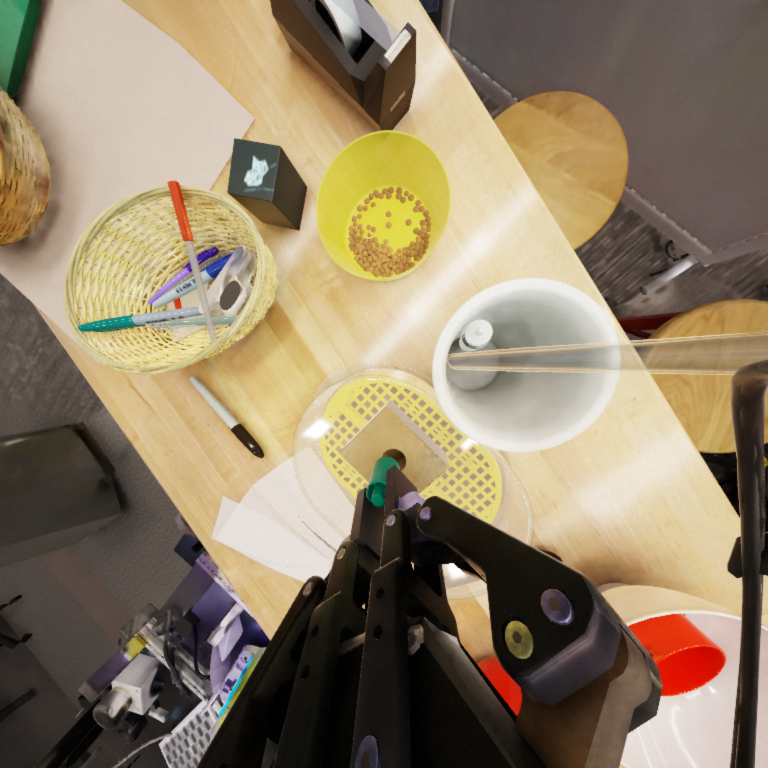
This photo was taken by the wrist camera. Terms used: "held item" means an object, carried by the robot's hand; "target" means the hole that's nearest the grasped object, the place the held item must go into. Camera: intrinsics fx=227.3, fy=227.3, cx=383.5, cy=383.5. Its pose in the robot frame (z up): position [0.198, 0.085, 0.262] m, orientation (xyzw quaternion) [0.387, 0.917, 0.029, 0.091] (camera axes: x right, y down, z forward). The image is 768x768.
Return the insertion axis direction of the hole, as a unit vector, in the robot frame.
[0.00, 0.00, -1.00]
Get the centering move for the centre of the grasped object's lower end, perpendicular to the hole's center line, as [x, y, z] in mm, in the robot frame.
[-1.4, 3.1, 0.0]
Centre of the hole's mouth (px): (393, 460)
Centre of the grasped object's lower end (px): (386, 468)
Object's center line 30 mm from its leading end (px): (379, 494)
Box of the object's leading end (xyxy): [373, 456, 399, 481]
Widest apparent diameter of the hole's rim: 25 px
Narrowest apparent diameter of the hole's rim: 23 px
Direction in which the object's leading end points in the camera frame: [0.15, -0.13, 0.98]
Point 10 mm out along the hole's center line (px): (392, 467)
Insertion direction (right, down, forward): [0.14, -0.12, 0.98]
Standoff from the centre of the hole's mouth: 16 mm
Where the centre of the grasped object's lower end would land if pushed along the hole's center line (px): (389, 459)
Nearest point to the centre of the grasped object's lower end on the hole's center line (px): (391, 470)
